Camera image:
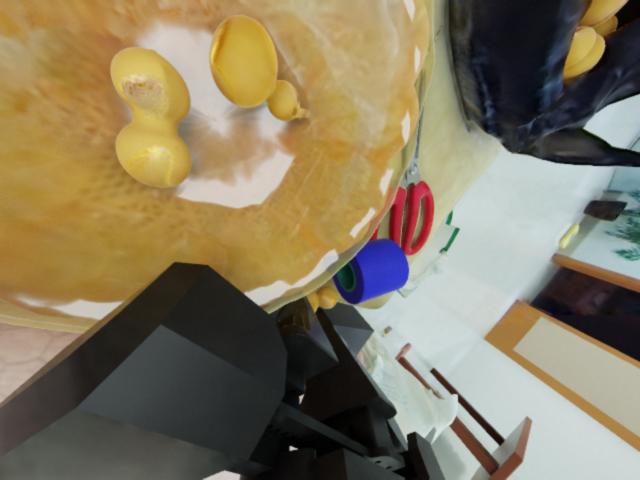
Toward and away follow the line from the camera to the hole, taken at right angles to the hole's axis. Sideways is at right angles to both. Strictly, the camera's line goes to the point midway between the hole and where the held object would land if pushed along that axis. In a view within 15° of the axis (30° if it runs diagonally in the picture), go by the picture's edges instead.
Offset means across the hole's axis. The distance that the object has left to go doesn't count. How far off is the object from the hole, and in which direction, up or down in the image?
15 mm down
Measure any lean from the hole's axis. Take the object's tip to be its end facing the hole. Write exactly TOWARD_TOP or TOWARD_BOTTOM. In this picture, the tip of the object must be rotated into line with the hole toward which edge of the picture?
TOWARD_TOP
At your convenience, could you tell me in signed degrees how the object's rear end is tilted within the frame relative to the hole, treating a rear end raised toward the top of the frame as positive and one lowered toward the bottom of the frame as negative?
+5.4°
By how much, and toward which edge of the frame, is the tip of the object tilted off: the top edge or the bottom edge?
5.4° toward the bottom edge
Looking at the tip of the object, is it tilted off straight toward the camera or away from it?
Toward
